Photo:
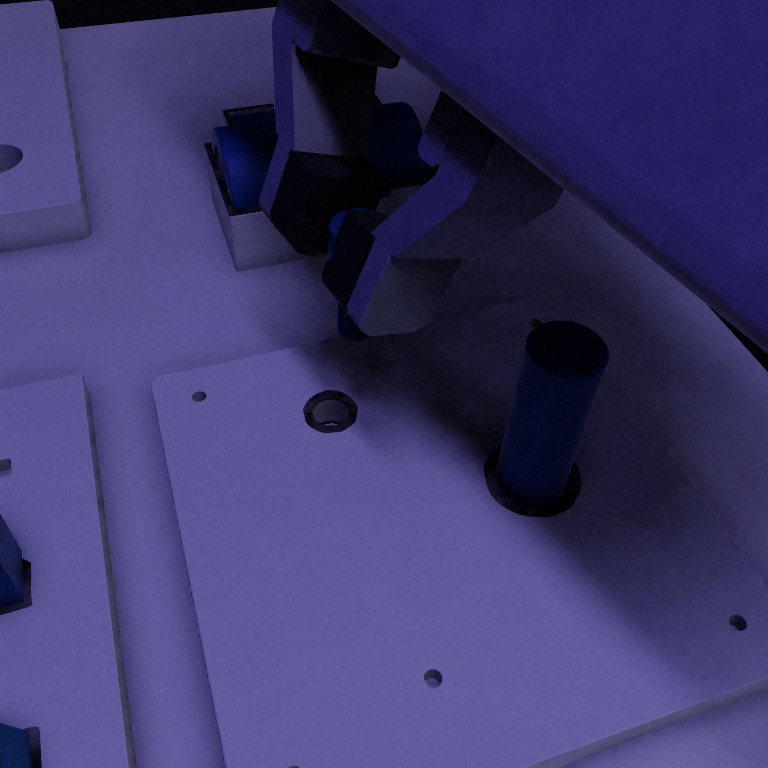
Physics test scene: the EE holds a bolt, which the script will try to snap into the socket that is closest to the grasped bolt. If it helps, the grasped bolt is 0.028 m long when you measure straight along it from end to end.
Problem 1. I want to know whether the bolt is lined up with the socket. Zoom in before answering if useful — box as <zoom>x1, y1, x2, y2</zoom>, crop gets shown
<zoom>260, 280, 460, 480</zoom>
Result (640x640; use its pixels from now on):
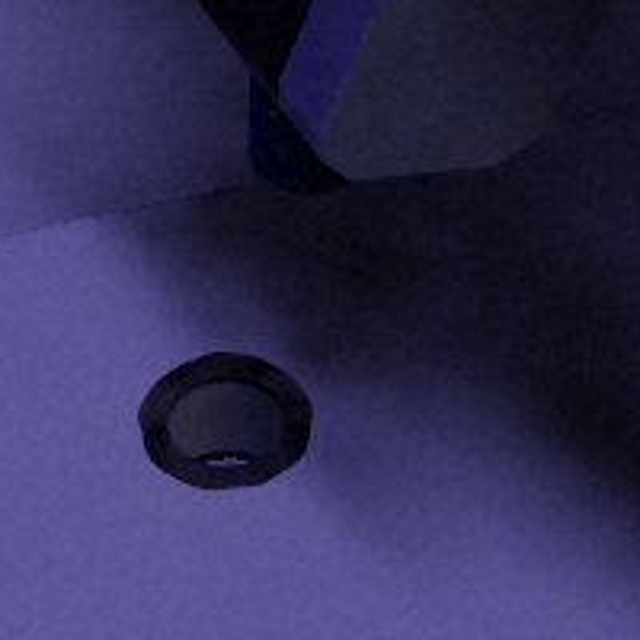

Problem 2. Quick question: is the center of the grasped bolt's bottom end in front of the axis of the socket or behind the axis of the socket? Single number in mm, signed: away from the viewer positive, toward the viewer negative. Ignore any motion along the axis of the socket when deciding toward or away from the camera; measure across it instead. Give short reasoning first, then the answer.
Lower end at [305, 156], socket at [226, 420]
Gap along the axis ≈ 23.7 mm
Pushed straight in, it lands at [302, 384]
Its miss has a component of 34.9 px away from the viewer
Scale that way ≈ 10.07 px/mm
Offset = 34.9 / 10.07 = 3.5 mm
Final answer: 3.5

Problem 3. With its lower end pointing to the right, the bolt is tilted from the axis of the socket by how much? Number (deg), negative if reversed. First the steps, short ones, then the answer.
Lower end at [305, 156]
10 mm back along its center line: [311, 48]
If it were straight, that would be at [306, 45]
The difference has a component of 4.5 px to the right
At about 15.22 px/mm, that's 4.5 / 15.22 = 0.3 mm
Its back end leans asin(0.3 / 10) = 2° that way, so its lower end points to the left
Final answer: -2
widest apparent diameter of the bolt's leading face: 117 px
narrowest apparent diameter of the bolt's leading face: 82 px
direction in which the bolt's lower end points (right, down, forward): [-0.07, 0.66, 0.75]
